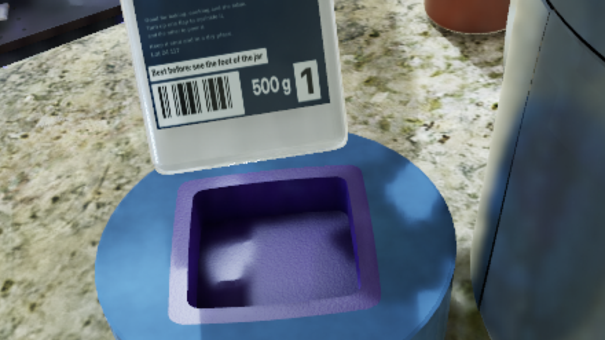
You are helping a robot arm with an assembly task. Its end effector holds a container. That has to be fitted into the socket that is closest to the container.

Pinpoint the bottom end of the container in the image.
(254, 150)
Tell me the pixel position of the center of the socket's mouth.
(271, 238)
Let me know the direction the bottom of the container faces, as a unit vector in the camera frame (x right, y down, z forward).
[0.15, 0.94, 0.31]
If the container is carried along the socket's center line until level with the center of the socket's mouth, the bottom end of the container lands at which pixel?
(266, 230)
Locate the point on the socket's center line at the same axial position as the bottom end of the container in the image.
(259, 158)
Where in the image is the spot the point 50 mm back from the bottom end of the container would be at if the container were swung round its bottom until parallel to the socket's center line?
(238, 40)
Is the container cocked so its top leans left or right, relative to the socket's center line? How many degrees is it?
0 deg
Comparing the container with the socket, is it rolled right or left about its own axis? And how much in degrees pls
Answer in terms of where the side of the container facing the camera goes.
right, 1 deg
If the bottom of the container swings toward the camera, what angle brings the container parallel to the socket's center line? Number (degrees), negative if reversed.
-32
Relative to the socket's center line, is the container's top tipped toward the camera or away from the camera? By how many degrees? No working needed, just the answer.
away, 32 deg
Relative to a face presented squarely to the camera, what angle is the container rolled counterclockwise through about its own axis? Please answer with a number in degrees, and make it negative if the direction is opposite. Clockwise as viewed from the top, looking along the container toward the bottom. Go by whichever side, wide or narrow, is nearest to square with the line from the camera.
-4
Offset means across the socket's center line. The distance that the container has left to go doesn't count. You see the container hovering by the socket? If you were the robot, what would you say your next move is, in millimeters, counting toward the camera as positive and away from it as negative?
+5 mm
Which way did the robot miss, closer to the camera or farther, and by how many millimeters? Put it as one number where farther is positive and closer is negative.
+5 mm
